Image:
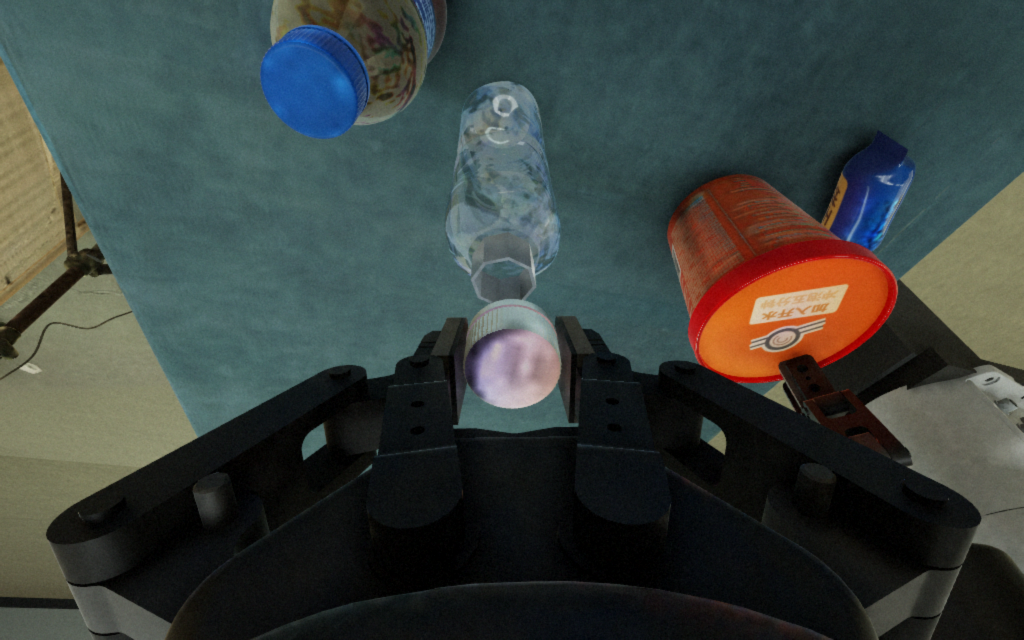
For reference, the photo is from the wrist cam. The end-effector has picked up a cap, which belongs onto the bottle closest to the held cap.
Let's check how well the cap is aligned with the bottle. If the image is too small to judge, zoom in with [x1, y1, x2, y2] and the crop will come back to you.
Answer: [380, 150, 630, 400]
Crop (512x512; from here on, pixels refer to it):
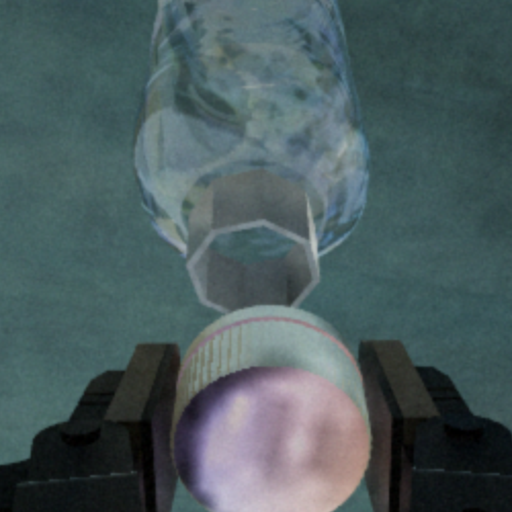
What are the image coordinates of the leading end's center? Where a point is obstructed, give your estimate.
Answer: (270, 388)
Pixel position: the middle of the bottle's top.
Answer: (253, 273)
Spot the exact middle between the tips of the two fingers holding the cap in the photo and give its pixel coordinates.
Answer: (269, 407)
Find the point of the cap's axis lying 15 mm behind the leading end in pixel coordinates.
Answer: (270, 435)
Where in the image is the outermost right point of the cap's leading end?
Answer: (362, 386)
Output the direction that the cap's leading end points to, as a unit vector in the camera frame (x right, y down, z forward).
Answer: [-0.01, -0.46, 0.89]
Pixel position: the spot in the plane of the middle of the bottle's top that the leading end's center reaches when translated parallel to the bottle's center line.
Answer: (266, 273)
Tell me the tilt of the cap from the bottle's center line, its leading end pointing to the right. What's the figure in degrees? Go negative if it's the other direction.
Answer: 1
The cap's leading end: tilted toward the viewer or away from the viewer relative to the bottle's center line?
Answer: away
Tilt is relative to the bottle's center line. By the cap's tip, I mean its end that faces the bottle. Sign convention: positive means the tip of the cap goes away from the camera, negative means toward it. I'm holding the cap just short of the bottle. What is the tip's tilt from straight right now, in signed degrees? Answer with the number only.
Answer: 18
